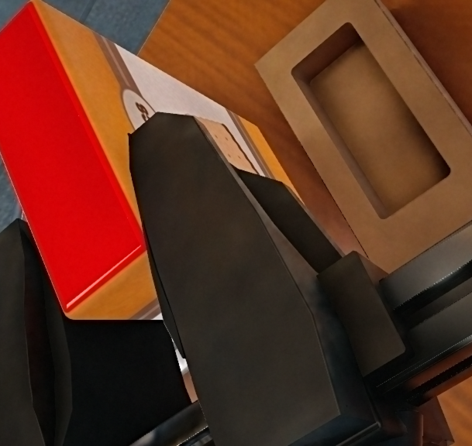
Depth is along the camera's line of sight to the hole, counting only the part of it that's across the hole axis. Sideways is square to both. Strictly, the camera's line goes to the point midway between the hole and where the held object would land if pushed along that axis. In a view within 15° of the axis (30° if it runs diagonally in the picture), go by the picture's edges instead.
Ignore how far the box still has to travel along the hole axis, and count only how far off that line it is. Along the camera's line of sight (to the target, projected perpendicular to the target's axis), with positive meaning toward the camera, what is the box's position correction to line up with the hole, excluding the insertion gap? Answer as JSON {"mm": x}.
{"mm": 5}

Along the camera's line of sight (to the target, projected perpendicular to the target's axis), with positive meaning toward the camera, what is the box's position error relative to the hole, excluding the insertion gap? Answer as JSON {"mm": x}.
{"mm": -5}

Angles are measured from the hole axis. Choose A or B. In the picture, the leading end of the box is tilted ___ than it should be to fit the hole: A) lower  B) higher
A

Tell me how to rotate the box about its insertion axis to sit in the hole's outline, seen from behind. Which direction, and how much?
Clockwise, 2 degrees

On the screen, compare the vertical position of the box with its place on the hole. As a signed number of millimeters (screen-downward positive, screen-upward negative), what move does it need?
-32 mm

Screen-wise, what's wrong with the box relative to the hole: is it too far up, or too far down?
It's too far down on the screen.
